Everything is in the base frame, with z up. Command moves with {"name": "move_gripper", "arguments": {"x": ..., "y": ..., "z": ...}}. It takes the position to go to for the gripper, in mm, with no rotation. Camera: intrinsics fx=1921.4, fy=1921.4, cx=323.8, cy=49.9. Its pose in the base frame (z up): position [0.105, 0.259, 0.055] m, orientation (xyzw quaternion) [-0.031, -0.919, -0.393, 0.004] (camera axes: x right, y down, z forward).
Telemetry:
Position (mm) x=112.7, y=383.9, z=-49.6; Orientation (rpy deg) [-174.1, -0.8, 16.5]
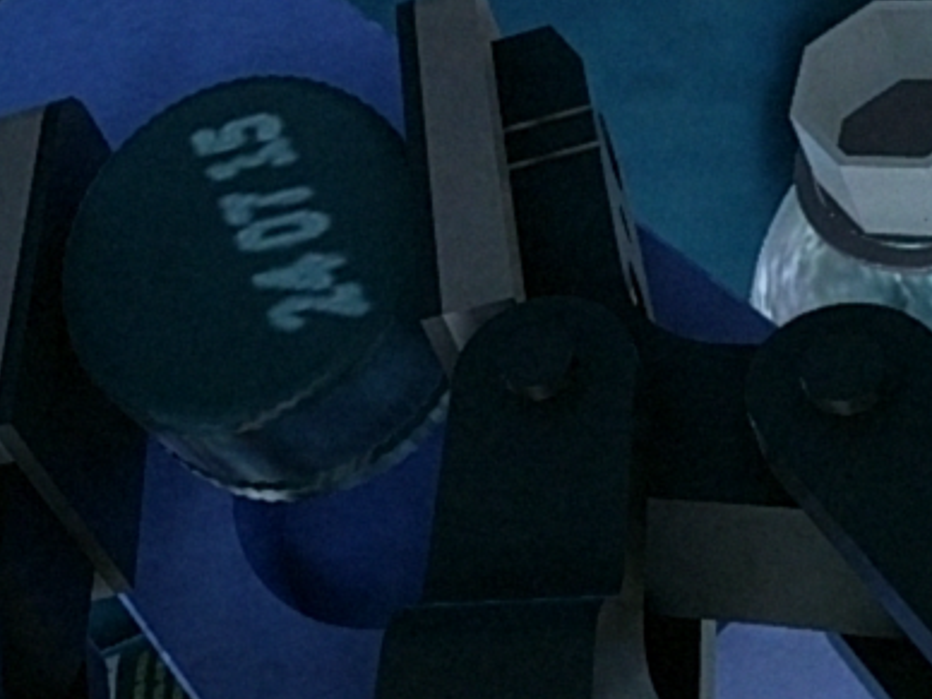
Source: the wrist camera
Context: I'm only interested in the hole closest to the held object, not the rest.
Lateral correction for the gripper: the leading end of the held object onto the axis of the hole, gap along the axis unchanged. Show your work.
Now at x=112.7, y=383.9, z=-49.6
Move by x=-3.0, y=-1.2, z=5.5
x: 112.7 - 3.0 = 109.7
y: 383.9 - 1.2 = 382.7
z: -49.6 + 5.5 = -44.1
Answer: {"name": "move_gripper", "arguments": {"x": 109.7, "y": 382.7, "z": -44.1}}
